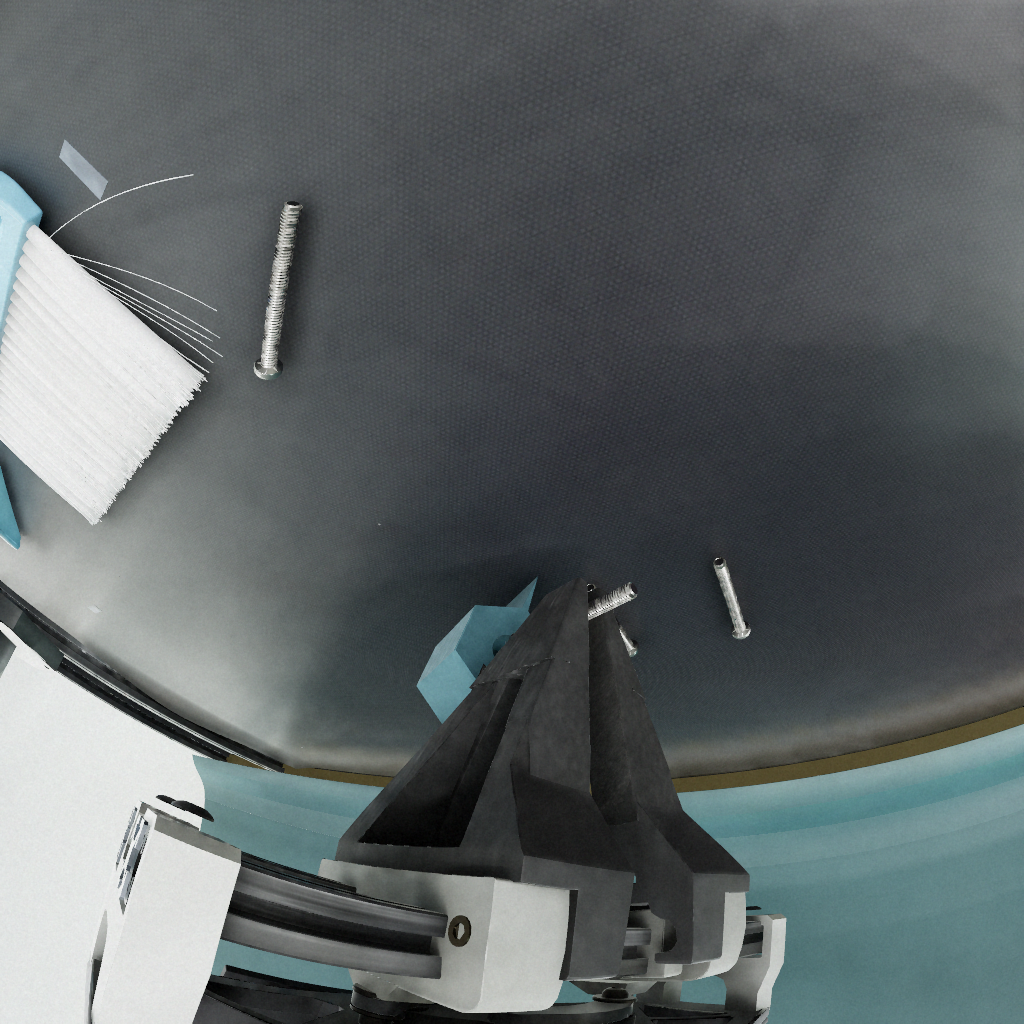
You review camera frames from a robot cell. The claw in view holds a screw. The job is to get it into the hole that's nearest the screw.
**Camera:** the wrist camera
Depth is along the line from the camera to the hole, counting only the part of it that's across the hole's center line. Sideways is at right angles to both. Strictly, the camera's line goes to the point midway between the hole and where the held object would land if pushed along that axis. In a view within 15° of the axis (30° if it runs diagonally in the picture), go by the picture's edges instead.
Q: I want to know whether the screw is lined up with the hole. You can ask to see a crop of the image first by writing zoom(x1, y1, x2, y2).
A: zoom(440, 590, 540, 690)
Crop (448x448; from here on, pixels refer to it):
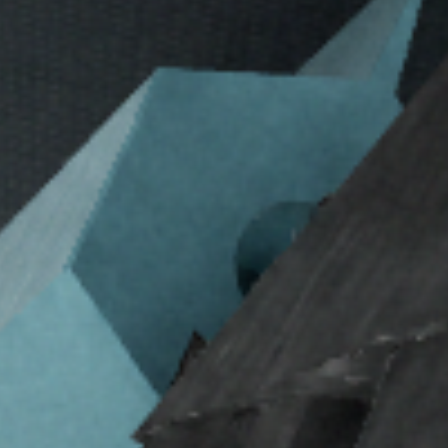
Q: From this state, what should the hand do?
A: Swing the screw's tail end 9.7° toward the top of the picture and 12.1° nearer to the camera, pivoting on its leading end. Then guide it straight in.
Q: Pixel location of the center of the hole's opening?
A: (307, 274)
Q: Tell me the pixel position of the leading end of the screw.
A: (322, 257)
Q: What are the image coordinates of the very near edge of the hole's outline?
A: (254, 315)
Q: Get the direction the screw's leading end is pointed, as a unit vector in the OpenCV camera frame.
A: [-0.66, 0.47, 0.59]
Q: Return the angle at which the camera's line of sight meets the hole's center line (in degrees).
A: 33.3
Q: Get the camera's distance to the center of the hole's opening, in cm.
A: 15.1 cm
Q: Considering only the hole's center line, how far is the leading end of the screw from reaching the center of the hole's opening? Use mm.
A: 3 mm
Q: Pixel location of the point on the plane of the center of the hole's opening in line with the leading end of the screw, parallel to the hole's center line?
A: (303, 272)
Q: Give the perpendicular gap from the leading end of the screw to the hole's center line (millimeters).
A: 0
